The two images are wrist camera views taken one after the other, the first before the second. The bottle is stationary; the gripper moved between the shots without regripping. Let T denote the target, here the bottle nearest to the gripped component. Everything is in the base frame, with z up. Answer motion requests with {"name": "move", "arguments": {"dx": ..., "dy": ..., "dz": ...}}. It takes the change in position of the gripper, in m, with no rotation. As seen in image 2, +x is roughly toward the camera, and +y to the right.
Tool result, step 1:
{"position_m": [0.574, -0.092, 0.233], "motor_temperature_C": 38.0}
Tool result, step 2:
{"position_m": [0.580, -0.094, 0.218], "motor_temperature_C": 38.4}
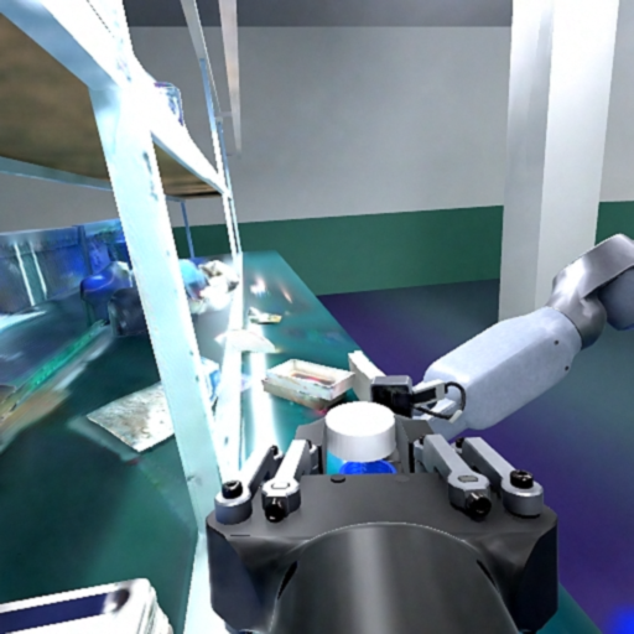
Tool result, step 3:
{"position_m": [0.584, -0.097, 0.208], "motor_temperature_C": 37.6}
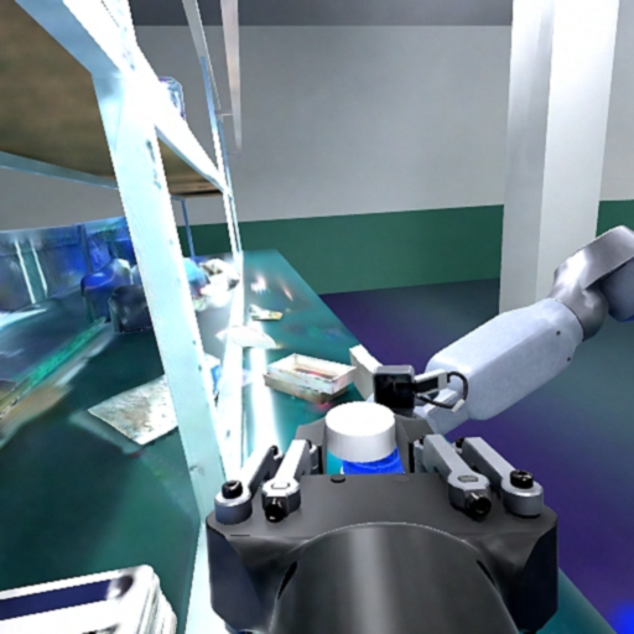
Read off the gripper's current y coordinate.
-0.097

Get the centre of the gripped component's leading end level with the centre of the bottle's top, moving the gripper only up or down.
{"name": "move", "arguments": {"dx": 0.000, "dy": 0.000, "dz": -0.004}}

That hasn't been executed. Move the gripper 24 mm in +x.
{"name": "move", "arguments": {"dx": 0.024, "dy": 0.000, "dz": 0.000}}

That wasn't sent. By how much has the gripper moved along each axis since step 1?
[0.010, -0.005, -0.025]

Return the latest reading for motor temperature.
37.6 C
